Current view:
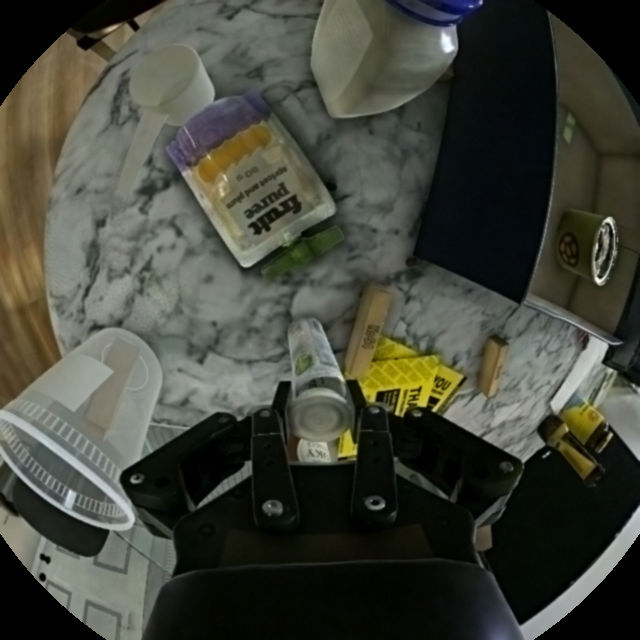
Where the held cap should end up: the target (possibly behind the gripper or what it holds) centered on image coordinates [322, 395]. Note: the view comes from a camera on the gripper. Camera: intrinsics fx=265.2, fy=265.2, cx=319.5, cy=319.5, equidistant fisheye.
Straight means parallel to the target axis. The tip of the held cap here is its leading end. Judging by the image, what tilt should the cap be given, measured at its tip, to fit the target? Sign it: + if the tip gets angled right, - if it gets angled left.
-7°
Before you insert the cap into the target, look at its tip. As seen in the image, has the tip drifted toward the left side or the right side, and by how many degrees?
The right side, 7 degrees
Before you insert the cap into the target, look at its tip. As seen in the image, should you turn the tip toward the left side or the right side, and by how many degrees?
The left side, 7 degrees
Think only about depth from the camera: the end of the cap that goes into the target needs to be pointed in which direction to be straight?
Toward the camera
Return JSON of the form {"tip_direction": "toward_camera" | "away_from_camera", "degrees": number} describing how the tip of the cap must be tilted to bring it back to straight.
{"tip_direction": "toward_camera", "degrees": 4}
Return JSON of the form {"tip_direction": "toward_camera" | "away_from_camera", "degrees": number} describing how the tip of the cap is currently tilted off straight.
{"tip_direction": "away_from_camera", "degrees": 4}
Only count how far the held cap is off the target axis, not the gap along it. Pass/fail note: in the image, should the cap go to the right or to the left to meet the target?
To the right
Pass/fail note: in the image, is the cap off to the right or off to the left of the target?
Off to the left
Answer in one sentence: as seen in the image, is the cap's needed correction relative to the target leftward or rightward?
Its needed correction is rightward.
